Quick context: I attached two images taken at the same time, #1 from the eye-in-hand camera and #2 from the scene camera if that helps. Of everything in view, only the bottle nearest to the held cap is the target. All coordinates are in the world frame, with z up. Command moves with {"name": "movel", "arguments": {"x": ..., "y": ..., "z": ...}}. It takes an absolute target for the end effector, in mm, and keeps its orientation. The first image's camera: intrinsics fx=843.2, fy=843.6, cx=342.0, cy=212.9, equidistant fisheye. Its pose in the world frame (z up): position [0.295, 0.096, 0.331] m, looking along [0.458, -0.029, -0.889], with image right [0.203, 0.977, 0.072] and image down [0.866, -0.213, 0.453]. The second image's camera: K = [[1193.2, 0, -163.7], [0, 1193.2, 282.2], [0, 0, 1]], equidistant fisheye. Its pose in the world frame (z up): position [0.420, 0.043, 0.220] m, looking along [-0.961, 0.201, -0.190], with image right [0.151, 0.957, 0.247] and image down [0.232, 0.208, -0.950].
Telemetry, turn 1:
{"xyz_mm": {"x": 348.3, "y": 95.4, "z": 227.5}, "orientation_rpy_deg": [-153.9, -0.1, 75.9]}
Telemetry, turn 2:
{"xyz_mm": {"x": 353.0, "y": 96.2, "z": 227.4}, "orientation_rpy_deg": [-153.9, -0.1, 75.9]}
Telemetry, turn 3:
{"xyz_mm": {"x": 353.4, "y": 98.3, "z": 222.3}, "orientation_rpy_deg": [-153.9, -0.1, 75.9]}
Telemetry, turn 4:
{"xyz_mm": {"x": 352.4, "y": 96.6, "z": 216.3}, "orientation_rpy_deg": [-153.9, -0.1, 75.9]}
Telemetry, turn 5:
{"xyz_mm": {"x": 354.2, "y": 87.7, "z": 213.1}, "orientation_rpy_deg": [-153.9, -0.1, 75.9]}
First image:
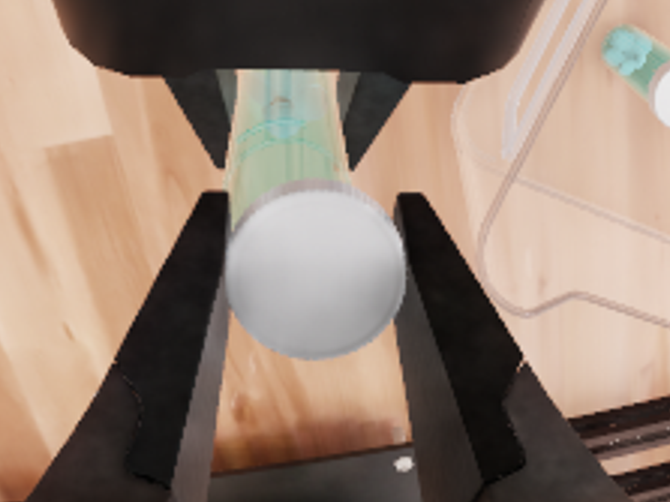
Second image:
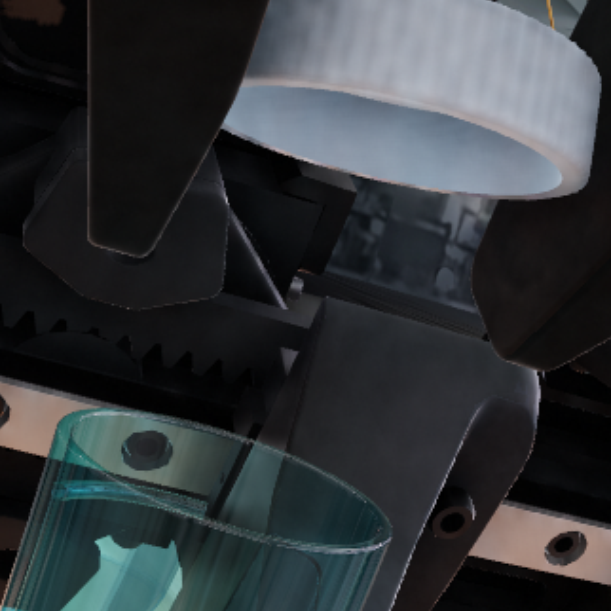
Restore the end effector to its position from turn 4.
{"name": "movel", "arguments": {"x": 352.4, "y": 96.6, "z": 216.3}}

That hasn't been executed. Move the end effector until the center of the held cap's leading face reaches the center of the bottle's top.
{"name": "movel", "arguments": {"x": 353.9, "y": 84.0, "z": 190.7}}

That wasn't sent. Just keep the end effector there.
{"name": "movel", "arguments": {"x": 354.2, "y": 87.7, "z": 213.1}}
